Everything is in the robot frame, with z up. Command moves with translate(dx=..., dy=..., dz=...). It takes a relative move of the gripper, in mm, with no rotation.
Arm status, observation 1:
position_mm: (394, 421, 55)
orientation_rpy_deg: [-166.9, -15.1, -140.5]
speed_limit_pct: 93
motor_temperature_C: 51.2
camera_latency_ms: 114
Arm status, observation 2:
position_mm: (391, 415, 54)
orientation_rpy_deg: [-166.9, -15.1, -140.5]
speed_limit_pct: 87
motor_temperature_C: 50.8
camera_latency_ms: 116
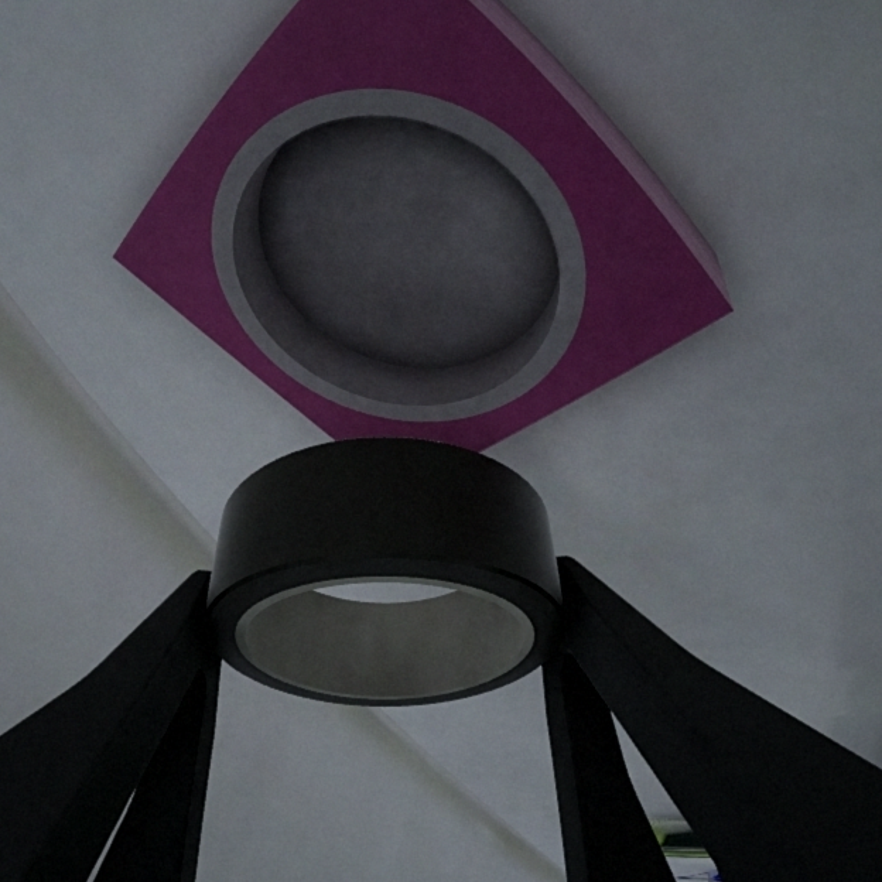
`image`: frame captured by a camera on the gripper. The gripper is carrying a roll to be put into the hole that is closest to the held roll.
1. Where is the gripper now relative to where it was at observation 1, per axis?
(-3, -6, -1)

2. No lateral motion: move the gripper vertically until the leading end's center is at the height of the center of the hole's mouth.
translate(dx=0, dy=0, dz=-29)

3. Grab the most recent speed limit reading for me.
87%

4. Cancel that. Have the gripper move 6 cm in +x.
translate(dx=60, dy=0, dz=0)
